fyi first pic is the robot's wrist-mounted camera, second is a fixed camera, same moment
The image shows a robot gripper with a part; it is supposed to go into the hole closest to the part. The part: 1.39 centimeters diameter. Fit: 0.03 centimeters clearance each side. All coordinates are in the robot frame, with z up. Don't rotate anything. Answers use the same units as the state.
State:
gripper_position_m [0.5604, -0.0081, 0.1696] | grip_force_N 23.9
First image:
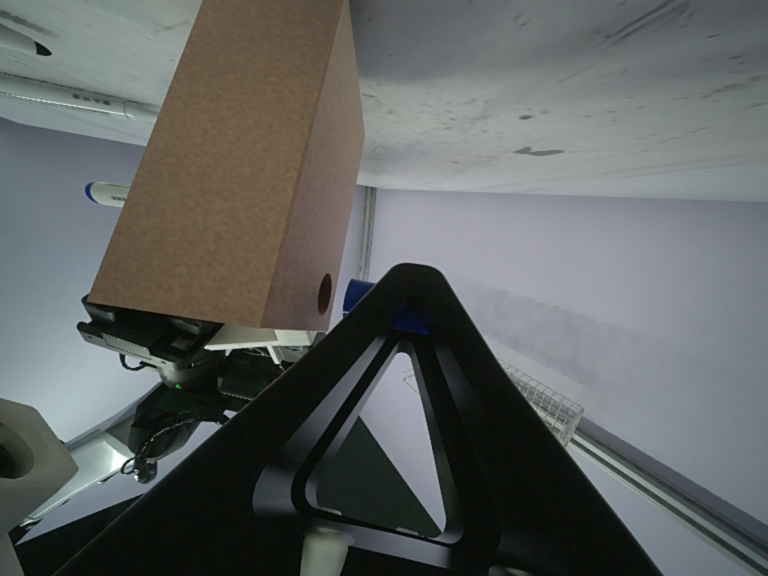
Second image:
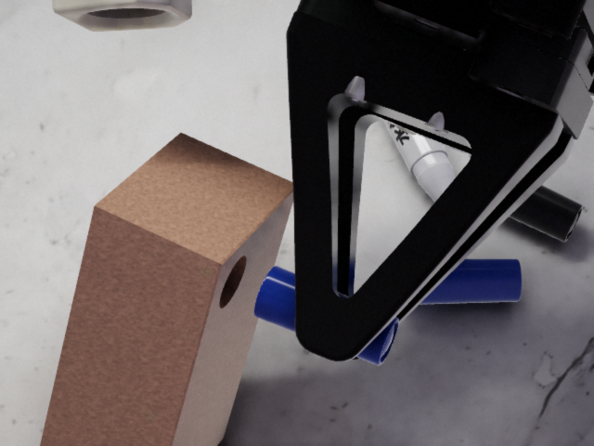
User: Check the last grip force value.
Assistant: 23.9 N
